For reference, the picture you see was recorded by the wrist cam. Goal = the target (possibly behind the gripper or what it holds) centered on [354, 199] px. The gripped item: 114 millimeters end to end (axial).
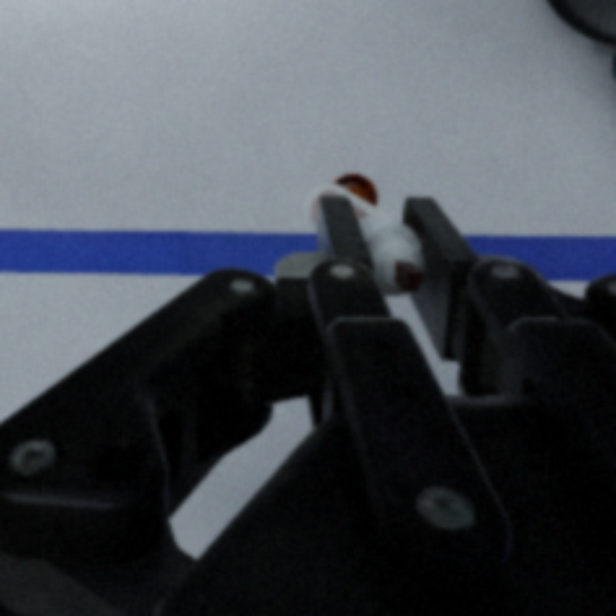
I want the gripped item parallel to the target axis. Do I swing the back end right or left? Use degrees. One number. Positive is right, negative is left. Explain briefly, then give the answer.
Leading end at (329, 207)
50 mm back along its center line: (354, 229)
If it were straight, that would be at (346, 225)
The difference has a component of 8.4 px right
At about 3.56 px/mm, that's 8.4 / 3.56 = 2.4 mm
Its back end leans asin(2.4 / 50) = 3° that way, so its leading end points left
So: -3
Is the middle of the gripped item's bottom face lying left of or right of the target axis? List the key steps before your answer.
Leading end at (329, 207), target at (354, 199)
Gap along the axis ≈ 4.3 mm
Pushed straight on, it lands at (328, 206)
Its miss has a component of 26.7 px left
Scale that way ≈ 2.78 px/mm
Offset = 26.7 / 2.78 = 9.6 mm
So: left
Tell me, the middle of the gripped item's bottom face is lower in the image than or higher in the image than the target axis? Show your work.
Leading end at (329, 207), target at (354, 199)
Gap along the axis ≈ 4.3 mm
Pushed straight on, it lands at (328, 206)
Its miss has a component of 6.7 px down in the image
Scale that way ≈ 2.76 px/mm
Offset = 6.7 / 2.76 = 2.4 mm
So: lower
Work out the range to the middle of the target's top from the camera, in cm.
25.2 cm
